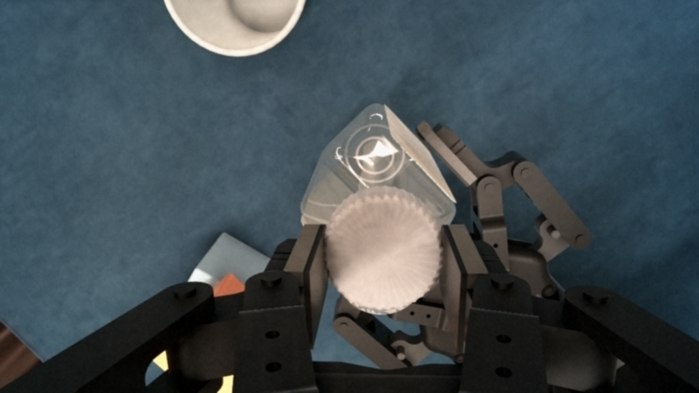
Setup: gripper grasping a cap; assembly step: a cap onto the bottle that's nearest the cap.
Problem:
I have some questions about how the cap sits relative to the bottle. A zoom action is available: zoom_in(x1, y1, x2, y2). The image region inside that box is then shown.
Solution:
zoom_in(230, 70, 520, 360)
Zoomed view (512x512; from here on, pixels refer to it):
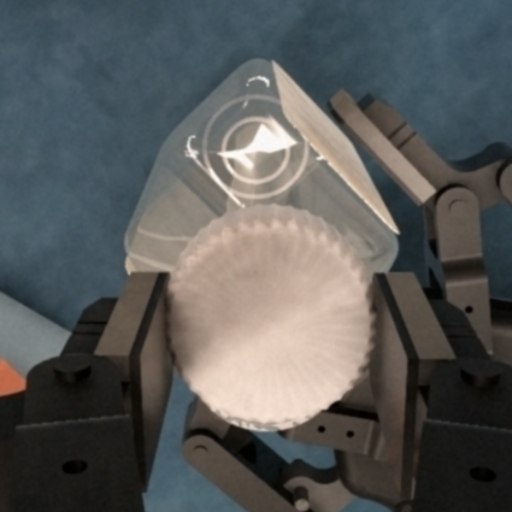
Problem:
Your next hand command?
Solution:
Swing the cap's back end 5.6° farther from the camera, pivoting on its leading end. Move the cap 18 mm farther from the camera. Then guide it straight on.
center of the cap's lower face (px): [268, 301]
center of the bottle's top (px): [266, 364]
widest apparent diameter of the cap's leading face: 202 px
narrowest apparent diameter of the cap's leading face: 192 px
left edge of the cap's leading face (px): [168, 305]
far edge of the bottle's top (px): [269, 431]
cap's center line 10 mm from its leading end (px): [269, 318]
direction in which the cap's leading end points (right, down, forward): [0.06, -0.21, 0.98]
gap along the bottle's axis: 10 mm
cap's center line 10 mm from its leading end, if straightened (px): [270, 323]
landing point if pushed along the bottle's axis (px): [267, 282]
